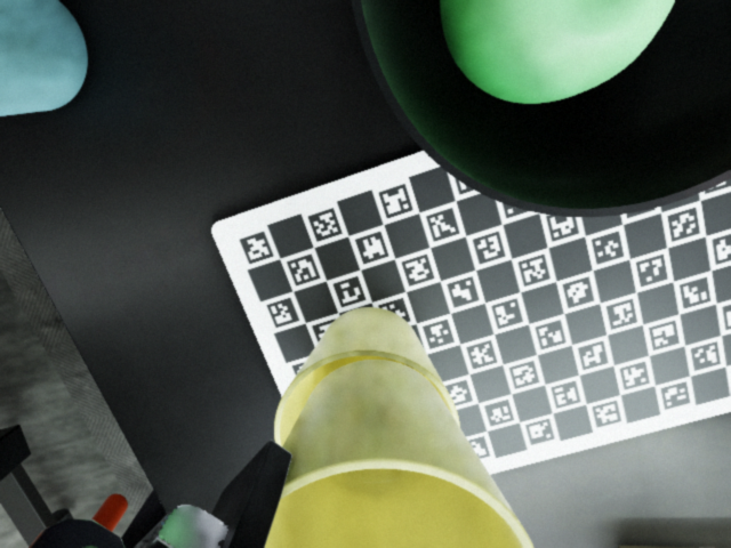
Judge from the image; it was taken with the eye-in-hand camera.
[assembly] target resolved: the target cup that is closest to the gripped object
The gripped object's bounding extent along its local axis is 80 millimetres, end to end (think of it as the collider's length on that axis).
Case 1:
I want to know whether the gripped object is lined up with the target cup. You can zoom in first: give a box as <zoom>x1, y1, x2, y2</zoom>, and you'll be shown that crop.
<zoom>200, 198, 550, 548</zoom>
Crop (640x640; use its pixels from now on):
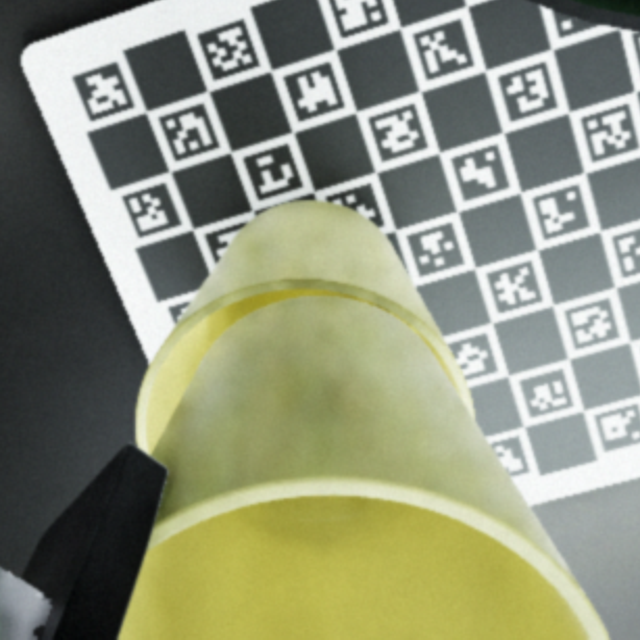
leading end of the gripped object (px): (319, 414)
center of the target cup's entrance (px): (304, 435)
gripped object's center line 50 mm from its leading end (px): (324, 576)
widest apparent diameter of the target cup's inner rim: 318 px
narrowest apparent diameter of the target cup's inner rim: 276 px
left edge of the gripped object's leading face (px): (189, 411)
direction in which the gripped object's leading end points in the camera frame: [0.00, -0.23, 0.97]
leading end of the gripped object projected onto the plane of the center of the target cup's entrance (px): (319, 402)
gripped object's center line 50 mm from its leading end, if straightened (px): (316, 587)
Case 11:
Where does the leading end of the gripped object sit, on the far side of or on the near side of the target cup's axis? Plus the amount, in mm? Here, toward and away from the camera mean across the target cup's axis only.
near side, 8.7 mm
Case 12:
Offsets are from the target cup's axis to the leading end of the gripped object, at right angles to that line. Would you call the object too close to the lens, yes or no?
Yes
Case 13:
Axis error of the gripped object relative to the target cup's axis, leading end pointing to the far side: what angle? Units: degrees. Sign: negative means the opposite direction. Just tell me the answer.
2.6
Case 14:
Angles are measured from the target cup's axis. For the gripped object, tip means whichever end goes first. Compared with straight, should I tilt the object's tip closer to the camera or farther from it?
Closer to the camera.
